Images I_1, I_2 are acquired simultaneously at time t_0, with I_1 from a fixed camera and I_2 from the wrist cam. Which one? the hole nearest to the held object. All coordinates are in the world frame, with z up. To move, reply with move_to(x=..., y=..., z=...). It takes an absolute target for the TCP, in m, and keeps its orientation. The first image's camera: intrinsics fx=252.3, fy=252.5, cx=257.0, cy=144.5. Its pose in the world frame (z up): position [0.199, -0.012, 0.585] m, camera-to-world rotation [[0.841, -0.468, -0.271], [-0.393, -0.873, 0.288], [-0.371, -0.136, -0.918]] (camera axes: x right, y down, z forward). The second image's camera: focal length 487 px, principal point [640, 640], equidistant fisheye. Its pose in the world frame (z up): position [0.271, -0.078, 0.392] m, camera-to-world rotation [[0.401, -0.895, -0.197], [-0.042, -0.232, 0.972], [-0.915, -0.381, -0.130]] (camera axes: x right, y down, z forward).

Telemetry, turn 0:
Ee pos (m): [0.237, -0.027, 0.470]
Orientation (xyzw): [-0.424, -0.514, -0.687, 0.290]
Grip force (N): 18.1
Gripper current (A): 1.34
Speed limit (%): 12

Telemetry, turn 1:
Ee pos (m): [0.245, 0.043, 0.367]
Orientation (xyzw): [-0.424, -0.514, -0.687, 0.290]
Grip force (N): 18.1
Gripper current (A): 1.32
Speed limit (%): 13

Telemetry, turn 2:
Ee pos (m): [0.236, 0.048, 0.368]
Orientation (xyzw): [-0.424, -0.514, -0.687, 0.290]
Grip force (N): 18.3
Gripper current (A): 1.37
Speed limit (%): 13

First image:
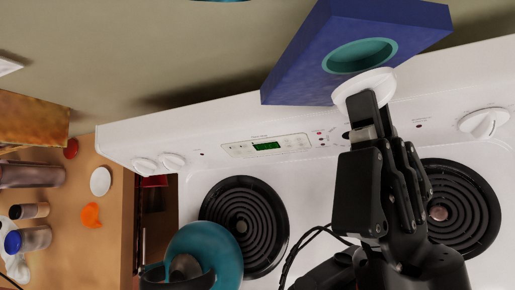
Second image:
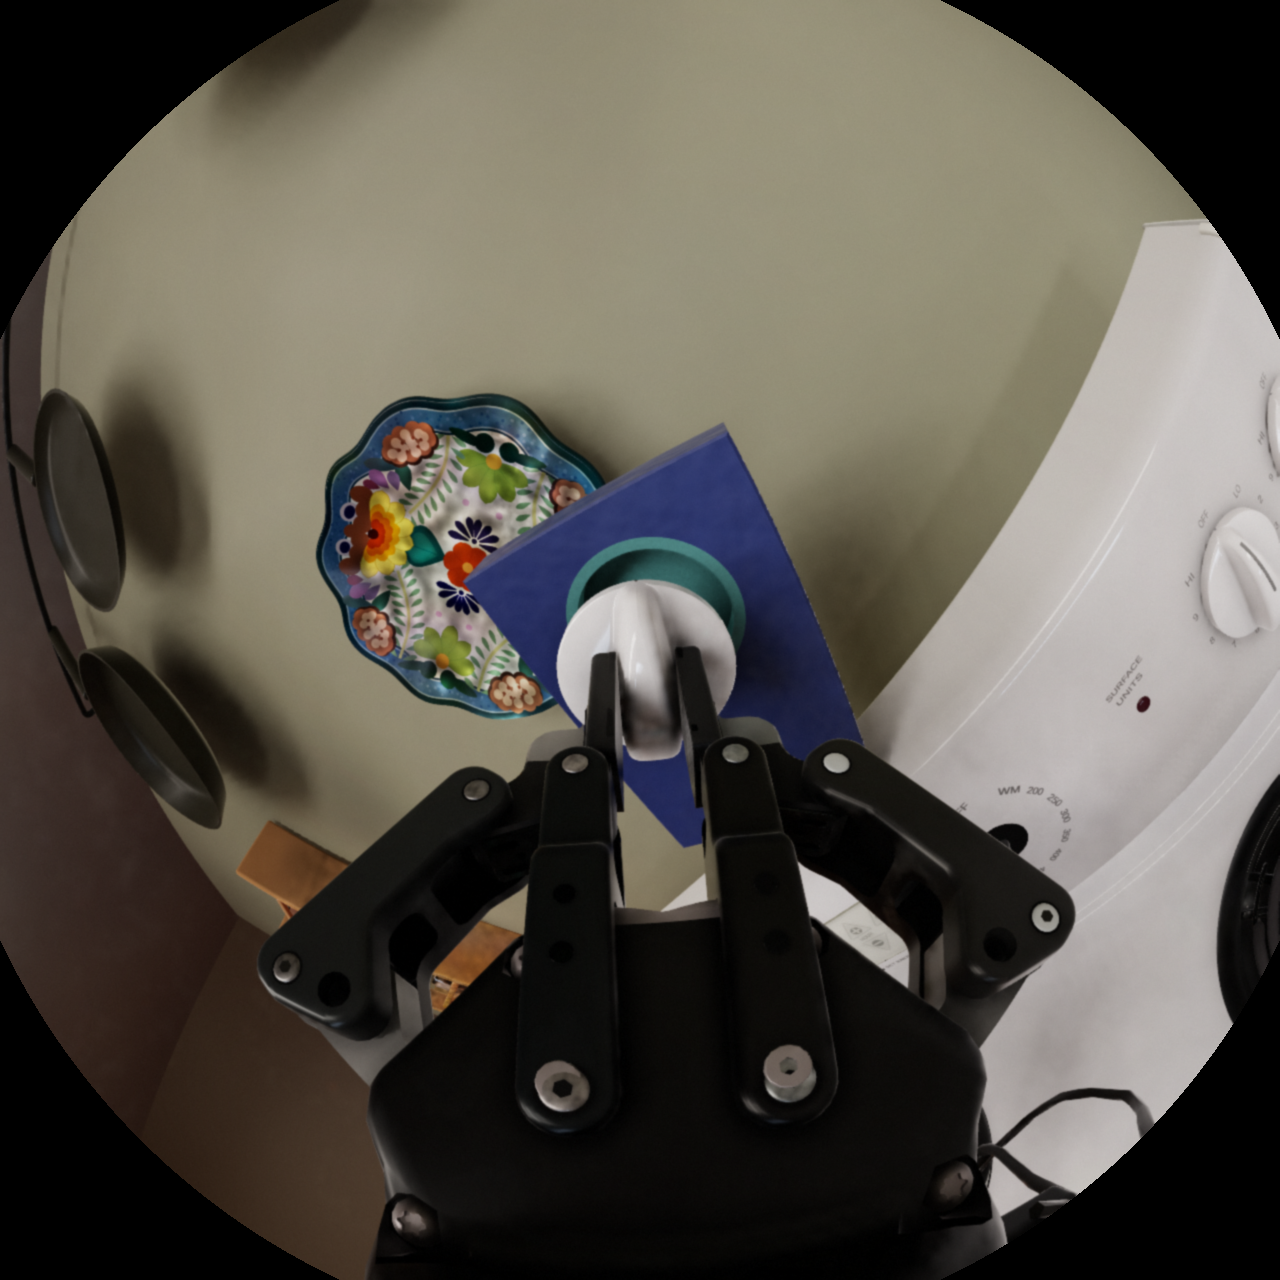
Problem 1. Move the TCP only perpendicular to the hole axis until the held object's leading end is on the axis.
move_to(x=0.236, y=0.048, z=0.368)
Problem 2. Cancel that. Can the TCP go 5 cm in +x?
move_to(x=0.286, y=0.048, z=0.368)
